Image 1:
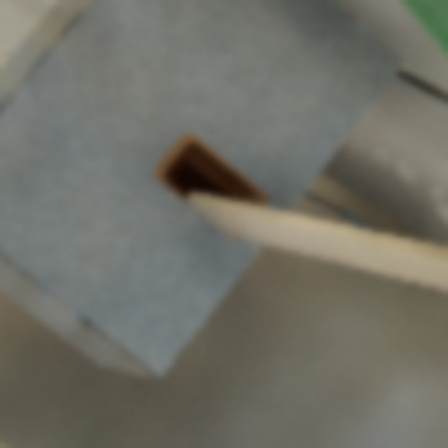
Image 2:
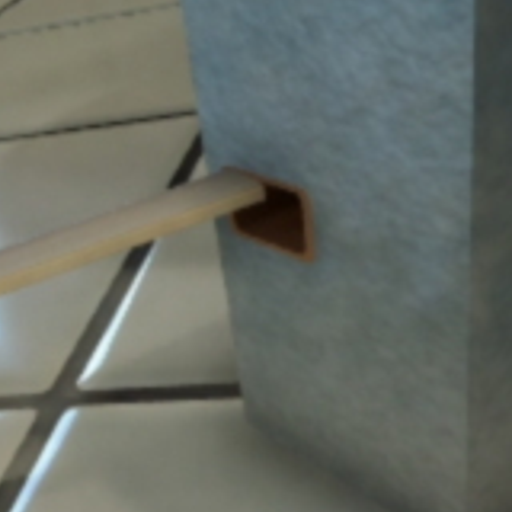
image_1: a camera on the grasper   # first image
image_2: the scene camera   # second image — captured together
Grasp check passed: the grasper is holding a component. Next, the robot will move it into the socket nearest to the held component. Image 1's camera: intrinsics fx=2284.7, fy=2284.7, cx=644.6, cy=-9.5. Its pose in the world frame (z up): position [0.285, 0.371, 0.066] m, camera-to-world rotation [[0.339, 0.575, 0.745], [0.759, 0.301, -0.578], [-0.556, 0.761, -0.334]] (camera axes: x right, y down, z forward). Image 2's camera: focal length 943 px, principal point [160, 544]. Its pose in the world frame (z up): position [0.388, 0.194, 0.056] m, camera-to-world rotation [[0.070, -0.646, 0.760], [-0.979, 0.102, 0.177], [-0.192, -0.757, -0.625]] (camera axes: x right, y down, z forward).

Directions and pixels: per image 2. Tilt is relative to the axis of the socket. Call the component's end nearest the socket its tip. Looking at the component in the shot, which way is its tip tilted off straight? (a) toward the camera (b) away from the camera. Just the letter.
a

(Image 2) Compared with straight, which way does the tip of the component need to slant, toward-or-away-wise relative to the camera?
Away from the camera

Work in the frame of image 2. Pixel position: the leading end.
[247, 183]

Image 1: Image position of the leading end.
[209, 212]

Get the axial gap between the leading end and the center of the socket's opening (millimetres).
0

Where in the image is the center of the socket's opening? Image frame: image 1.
[212, 186]

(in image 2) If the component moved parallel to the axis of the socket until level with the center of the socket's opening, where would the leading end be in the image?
[252, 181]

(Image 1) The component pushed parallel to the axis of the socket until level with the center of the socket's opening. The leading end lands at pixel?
[208, 212]

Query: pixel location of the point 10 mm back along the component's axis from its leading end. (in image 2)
[139, 221]

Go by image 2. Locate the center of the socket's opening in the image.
[266, 213]

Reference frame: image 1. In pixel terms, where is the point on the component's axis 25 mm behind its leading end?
[302, 235]

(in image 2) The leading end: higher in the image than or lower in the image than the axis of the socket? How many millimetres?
3 mm higher

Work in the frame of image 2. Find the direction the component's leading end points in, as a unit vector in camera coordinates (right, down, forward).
[0.91, -0.39, 0.18]

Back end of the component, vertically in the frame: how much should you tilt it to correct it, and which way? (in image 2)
4°, down

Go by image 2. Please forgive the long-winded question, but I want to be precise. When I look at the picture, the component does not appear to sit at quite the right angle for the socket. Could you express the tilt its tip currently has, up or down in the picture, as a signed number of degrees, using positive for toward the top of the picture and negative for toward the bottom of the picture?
-4°

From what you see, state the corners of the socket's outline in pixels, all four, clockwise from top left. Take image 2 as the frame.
[227, 171], [301, 194], [307, 257], [235, 229]

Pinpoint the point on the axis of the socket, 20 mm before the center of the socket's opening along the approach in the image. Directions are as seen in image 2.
[63, 304]

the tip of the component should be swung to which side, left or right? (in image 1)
right

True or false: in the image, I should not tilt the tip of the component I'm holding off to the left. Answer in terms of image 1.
True

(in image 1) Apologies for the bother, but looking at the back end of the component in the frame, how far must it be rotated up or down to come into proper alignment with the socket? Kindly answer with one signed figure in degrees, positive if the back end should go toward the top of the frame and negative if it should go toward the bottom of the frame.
+6°

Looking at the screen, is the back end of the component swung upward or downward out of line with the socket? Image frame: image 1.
downward
